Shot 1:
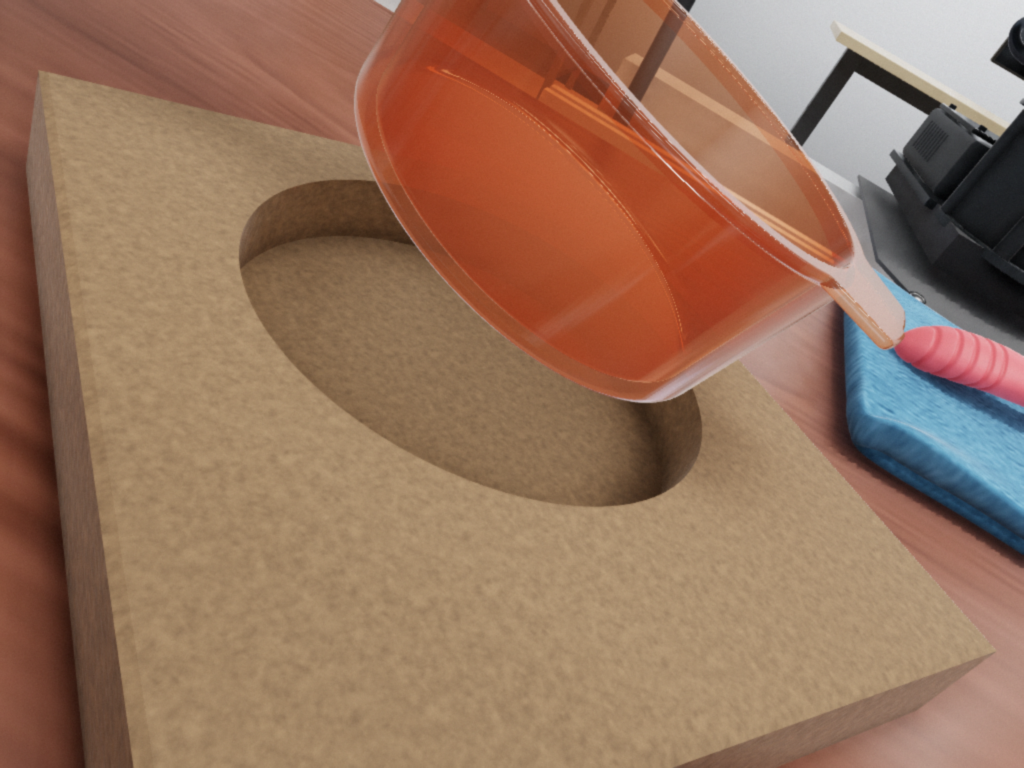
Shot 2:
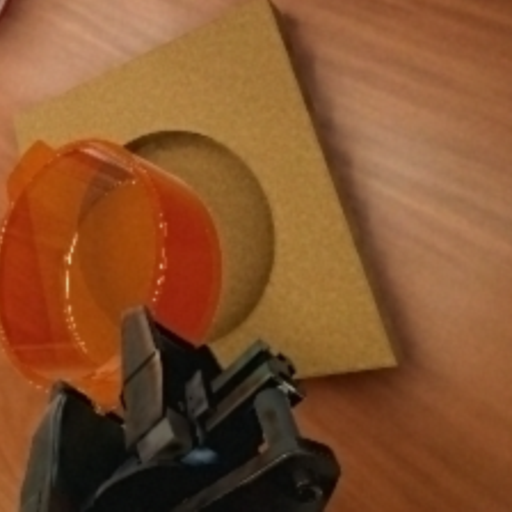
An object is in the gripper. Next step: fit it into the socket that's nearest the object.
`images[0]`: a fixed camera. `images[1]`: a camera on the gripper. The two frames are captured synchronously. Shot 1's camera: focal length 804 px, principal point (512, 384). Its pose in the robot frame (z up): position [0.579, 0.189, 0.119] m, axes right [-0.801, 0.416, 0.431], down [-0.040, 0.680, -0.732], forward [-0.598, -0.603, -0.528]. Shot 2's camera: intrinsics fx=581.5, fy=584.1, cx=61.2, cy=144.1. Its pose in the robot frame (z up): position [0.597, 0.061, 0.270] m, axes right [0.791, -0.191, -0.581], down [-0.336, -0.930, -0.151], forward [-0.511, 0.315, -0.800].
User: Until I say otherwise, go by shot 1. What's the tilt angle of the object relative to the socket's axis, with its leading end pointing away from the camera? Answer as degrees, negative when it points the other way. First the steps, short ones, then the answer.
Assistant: If it were straight, the object would be seen about 69° from end-on
It's seen about 67° from end-on
Its back end leans 69 - 67 = 2° nearer to the camera, so its leading end points further from the camera
Answer: 2
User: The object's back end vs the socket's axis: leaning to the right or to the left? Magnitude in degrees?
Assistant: right, 15°
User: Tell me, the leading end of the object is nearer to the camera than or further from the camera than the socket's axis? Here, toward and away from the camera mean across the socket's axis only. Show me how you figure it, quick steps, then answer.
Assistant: Shot 1: leading end at (537, 224), socket at (490, 317)
Shot 2: leading end at (135, 273), socket at (165, 236)
Let g be the gap along the axis, d the offset away from shot 1's camera, and s the offset to the right in shot 1
s ≈ -0.3 mm
In shot 1 it looks 19.3 mm out along the axis: 0.88 g + 0.48 d = 19.3
In shot 2 it looks 15.1 mm across the axis (down is positive): 0.92 d - 0.39 s = 15.1
Solving: g = 13.0 mm, d = 16.3 mm
Answer: further
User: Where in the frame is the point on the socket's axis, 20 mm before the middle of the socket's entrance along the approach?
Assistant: (540, 222)
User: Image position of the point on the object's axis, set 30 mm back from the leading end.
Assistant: (655, 106)
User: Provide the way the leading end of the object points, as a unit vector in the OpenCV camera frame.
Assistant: [-0.64, 0.55, 0.54]
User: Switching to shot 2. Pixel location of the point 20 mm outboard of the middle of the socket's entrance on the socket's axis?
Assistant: (142, 234)
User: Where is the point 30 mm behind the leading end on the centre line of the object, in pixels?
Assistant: (80, 261)
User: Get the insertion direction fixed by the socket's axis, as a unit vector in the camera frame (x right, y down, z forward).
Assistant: [0.58, 0.15, 0.80]
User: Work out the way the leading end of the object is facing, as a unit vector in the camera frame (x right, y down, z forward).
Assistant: [0.73, 0.29, 0.62]
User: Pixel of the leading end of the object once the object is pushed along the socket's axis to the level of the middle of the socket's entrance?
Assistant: (150, 272)
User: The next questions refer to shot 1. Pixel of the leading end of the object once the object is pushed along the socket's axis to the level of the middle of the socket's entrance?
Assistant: (507, 281)
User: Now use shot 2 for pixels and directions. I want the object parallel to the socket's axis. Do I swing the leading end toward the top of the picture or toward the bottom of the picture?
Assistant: up
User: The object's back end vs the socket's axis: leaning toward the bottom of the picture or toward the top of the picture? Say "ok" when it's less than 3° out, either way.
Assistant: up
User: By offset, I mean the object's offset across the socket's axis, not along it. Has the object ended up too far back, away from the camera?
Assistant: Yes
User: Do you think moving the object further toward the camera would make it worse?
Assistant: No
